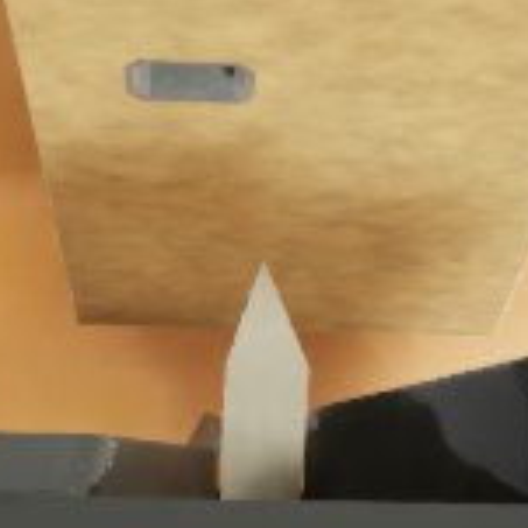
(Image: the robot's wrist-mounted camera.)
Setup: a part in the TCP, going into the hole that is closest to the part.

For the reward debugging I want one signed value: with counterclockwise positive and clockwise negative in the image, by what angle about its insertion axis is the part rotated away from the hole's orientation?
-8°
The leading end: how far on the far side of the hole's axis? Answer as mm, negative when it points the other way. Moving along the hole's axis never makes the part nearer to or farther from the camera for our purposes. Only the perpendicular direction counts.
3.0
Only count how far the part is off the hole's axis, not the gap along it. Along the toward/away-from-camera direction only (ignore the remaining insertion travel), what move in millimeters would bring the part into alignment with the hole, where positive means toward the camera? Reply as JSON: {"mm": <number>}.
{"mm": 3.0}
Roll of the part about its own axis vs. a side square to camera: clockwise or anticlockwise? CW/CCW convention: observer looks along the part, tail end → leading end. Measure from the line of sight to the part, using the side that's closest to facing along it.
Clockwise
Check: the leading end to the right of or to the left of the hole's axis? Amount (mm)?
5.9 mm right
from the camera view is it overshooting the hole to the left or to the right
to the right
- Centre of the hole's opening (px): (190, 82)
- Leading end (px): (263, 261)
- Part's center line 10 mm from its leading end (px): (260, 394)
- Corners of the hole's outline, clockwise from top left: (132, 62), (246, 67), (245, 101), (136, 96)
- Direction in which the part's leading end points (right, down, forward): [0.00, -0.94, 0.35]
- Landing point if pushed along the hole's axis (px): (268, 102)
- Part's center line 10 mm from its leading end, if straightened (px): (259, 394)
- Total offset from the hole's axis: 6.6 mm
